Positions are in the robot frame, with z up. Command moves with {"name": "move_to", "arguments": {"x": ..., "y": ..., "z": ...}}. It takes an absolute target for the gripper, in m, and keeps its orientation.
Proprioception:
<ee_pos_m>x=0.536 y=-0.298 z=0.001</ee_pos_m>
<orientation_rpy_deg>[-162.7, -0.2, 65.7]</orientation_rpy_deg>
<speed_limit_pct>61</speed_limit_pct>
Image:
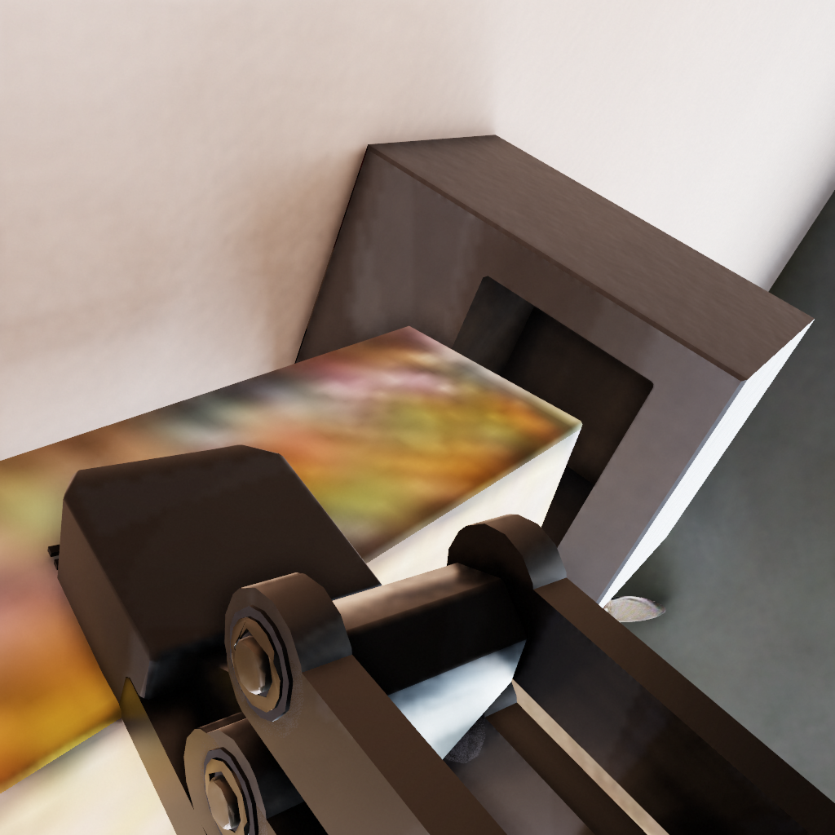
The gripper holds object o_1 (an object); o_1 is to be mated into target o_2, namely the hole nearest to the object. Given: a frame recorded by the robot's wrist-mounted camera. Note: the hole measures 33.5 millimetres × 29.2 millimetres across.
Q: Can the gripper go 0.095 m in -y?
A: {"name": "move_to", "arguments": {"x": 0.536, "y": -0.393, "z": 0.001}}
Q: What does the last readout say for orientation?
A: [-162.7, -0.2, 65.7]
